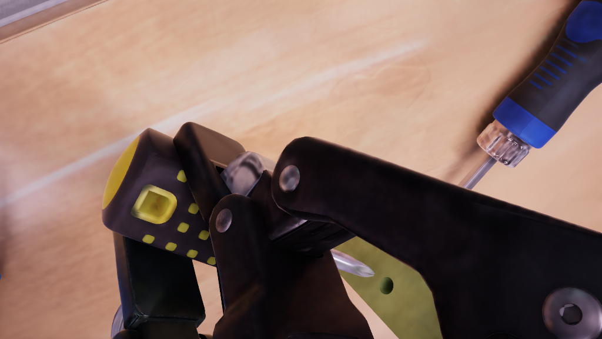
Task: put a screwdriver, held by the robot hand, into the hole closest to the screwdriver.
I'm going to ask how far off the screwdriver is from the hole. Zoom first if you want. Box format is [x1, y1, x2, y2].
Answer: [300, 239, 400, 339]
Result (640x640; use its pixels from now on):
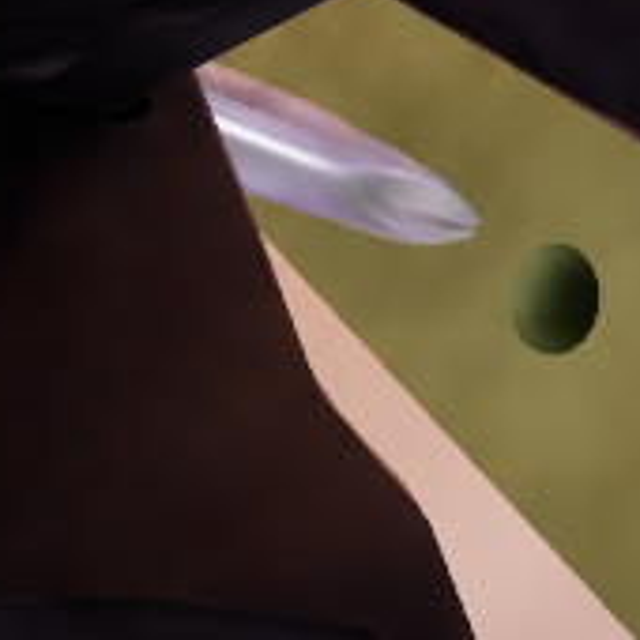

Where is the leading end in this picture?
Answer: (470, 225)

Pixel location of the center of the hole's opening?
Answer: (554, 299)

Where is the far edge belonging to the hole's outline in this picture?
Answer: (511, 287)

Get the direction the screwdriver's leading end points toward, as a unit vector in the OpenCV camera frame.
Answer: [0.79, 0.40, 0.45]

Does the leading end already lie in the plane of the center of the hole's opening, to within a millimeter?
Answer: No

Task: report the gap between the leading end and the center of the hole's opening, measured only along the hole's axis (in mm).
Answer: 9.7 mm

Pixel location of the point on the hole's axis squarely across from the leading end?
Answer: (456, 274)

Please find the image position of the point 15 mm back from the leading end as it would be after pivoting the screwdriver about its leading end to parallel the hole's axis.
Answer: (306, 180)

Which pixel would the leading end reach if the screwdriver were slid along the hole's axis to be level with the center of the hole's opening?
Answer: (567, 251)

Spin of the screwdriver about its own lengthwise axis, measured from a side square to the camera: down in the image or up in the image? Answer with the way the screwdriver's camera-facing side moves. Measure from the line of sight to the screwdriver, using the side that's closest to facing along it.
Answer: Down

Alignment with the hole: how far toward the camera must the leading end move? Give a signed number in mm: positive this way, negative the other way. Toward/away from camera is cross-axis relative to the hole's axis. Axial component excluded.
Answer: -0.3

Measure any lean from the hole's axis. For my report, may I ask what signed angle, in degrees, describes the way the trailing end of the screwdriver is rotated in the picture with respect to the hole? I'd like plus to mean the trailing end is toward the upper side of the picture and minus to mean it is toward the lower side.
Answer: +5°

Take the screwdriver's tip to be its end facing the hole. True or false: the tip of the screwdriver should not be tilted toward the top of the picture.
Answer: False

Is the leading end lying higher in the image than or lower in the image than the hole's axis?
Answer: Higher

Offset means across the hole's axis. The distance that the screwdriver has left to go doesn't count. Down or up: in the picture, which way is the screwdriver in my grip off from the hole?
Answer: up

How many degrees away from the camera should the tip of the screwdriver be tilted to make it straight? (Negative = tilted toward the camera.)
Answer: 9°
